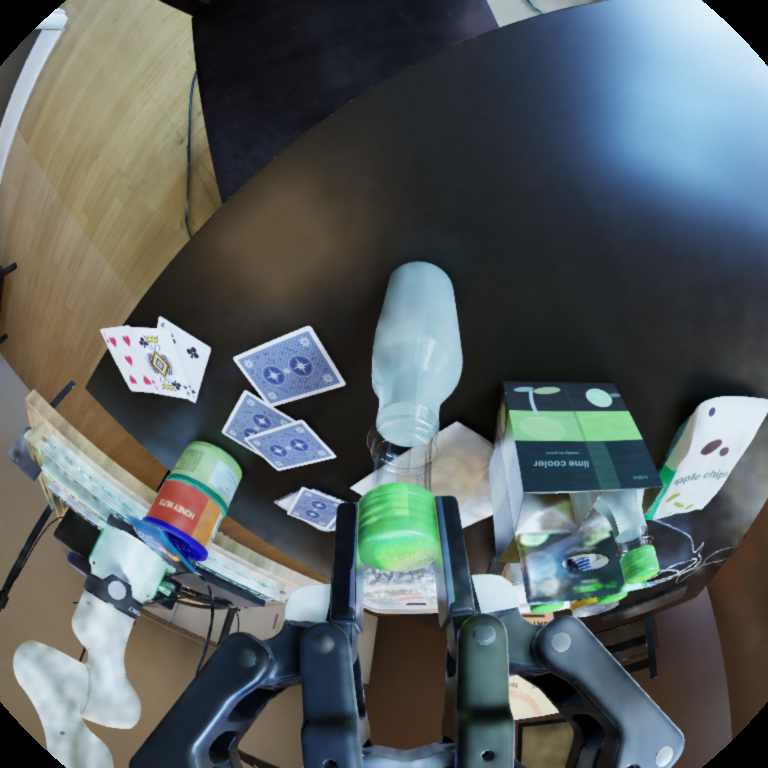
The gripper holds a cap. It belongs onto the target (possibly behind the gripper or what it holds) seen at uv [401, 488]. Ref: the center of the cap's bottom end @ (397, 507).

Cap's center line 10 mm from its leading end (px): (398, 533)
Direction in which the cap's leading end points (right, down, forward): [0.01, -0.53, 0.85]
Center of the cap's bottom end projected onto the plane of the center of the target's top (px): (399, 487)
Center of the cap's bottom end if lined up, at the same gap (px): (398, 509)
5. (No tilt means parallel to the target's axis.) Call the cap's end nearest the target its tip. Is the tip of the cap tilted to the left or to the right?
The tip is tilted to the left.
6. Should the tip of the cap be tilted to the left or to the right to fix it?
The tip should be tilted to the right.
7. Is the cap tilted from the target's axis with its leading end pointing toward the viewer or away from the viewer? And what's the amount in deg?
7 degrees away
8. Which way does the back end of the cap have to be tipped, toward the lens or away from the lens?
Away from the lens
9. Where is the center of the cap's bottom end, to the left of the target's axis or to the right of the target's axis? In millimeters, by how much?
0.4 mm left
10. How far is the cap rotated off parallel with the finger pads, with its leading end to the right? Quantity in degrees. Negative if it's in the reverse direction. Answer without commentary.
1
